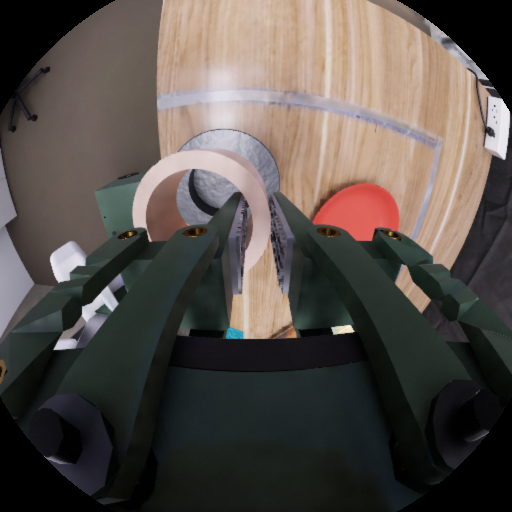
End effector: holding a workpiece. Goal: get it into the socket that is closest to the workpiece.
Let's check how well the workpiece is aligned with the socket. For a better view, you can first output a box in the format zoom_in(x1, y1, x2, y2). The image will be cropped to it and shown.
zoom_in(120, 90, 290, 260)
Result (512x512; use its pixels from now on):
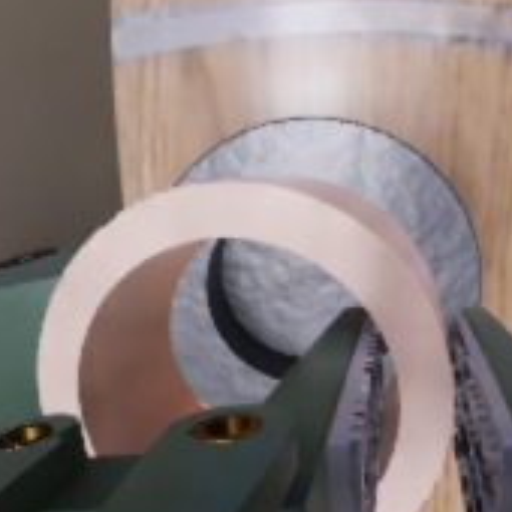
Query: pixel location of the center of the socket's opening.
x=309, y=289
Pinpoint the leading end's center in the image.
x=282, y=333
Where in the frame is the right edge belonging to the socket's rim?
x=415, y=286
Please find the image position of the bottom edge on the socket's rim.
x=316, y=385
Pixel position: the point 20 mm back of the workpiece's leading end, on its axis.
x=264, y=357
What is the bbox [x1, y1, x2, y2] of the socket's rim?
[205, 185, 414, 385]
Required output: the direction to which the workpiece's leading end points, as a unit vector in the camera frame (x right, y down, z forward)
[0.00, -0.51, 0.86]
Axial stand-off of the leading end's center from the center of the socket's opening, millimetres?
Unclear at this size: roughly 68 to 93 mm. A closer look would settle it.
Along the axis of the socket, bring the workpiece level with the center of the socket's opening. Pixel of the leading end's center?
x=309, y=258
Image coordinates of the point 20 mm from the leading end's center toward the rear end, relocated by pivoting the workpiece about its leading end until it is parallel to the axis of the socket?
x=271, y=364
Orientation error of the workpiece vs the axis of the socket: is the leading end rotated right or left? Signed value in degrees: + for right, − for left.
4
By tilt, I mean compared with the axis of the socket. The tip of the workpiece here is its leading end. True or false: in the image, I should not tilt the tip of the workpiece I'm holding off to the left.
False
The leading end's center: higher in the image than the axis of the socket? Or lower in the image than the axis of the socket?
higher
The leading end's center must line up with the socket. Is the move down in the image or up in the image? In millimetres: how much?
12.6 mm down
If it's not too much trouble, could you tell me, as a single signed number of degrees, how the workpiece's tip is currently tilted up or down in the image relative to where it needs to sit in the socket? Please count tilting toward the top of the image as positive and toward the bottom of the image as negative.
-5°
